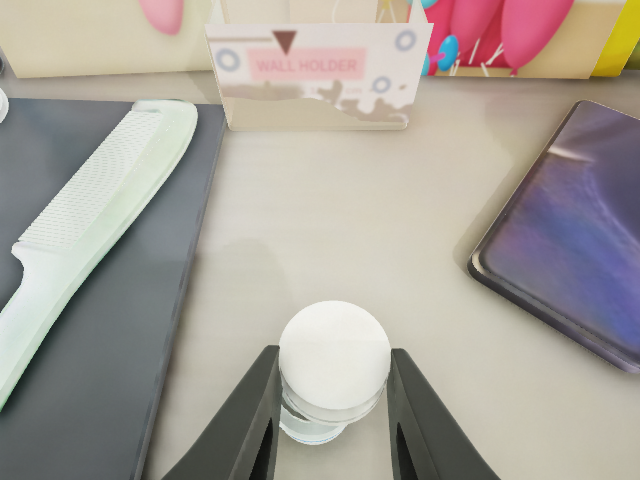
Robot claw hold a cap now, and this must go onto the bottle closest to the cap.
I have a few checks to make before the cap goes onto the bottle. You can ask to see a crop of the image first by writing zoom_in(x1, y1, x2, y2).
zoom_in(230, 250, 430, 450)
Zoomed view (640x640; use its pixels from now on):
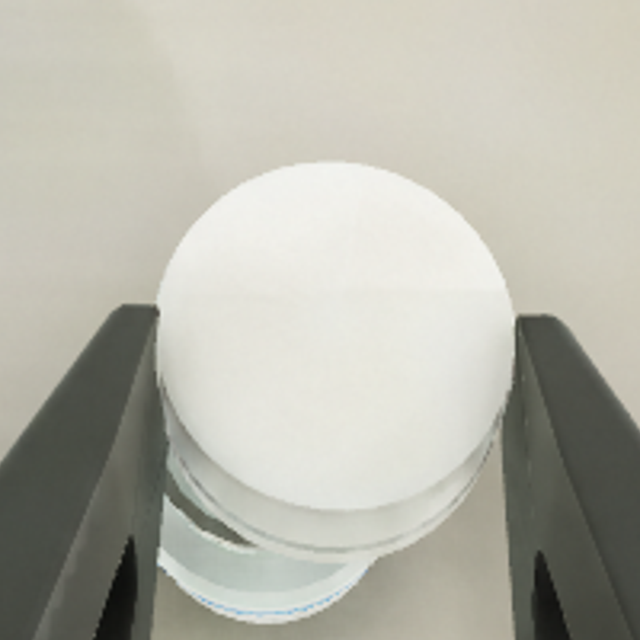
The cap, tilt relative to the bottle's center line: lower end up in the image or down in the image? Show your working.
Lower end at (328, 376)
10 mm back along its center line: (333, 328)
If it were straight, that would be at (333, 345)
The difference has a component of 17.5 px up in the image
At about 13.67 px/mm, that's 17.5 / 13.67 = 1.3 mm
Its top leans asin(1.3 / 10) = 7° that way, so its lower end points down in the image
Final answer: down
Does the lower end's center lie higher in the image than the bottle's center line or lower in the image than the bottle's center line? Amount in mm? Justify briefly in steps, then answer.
Lower end at (328, 376), bottle at (264, 413)
Gap along the axis ≈ 7.9 mm
Pushed straight on, it lands at (325, 398)
Its miss has a component of 14.9 px up in the image
Scale that way ≈ 12.05 px/mm
Offset = 14.9 / 12.05 = 1.2 mm
Final answer: 1.2 mm higher
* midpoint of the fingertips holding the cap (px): (335, 363)
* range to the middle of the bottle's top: 10.6 cm
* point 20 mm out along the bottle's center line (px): (260, 355)
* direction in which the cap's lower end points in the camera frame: [-0.01, 0.64, 0.77]
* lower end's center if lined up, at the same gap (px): (263, 392)
